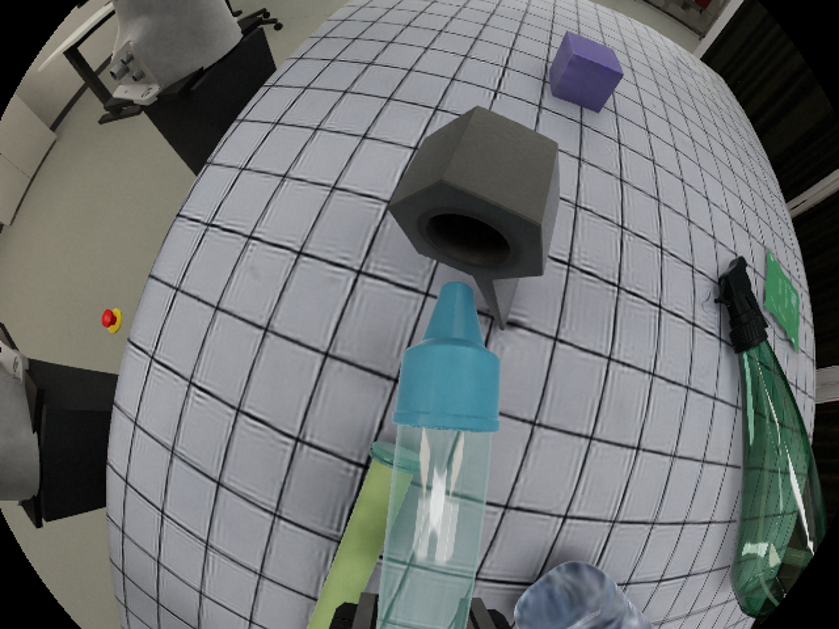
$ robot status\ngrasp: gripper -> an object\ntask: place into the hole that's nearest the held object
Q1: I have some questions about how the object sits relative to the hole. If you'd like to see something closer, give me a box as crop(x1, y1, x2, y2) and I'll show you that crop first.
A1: crop(240, 170, 650, 580)
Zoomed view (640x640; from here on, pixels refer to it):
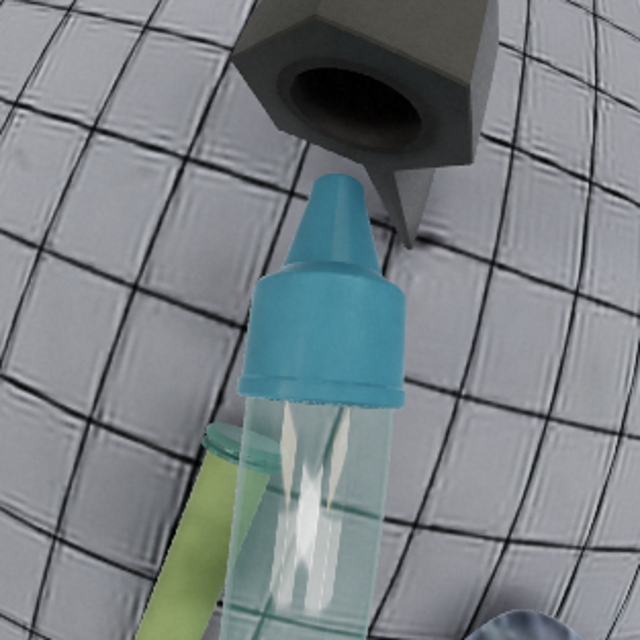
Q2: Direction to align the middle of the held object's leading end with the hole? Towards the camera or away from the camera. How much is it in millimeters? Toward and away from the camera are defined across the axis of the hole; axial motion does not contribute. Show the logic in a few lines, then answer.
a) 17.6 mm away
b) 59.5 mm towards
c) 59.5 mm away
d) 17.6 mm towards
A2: Leading end at (338, 183), hole at (354, 111)
Gap along the axis ≈ 9.0 mm
Pushed straight in, it lands at (350, 149)
Its miss has a component of 36.7 px away from the camera
Scale that way ≈ 2.09 px/mm
Offset = 36.7 / 2.09 = 17.6 mm
So: d
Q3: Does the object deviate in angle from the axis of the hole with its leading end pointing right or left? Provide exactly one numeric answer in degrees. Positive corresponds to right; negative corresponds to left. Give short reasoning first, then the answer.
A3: Leading end at (338, 183)
50 mm back along its center line: (319, 414)
If it were straight, that would be at (255, 398)
The difference has a component of 63.0 px right
At about 4.95 px/mm, that's 63.0 / 4.95 = 12.7 mm
Its rear end leans asin(12.7 / 50) = 15° that way, so its leading end points left
So: -15
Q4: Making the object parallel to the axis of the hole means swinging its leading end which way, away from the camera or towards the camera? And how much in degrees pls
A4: towards, 7 deg
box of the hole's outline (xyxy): [290, 68, 421, 147]
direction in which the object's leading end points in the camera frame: [0.11, -0.93, 0.36]
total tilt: 16 deg
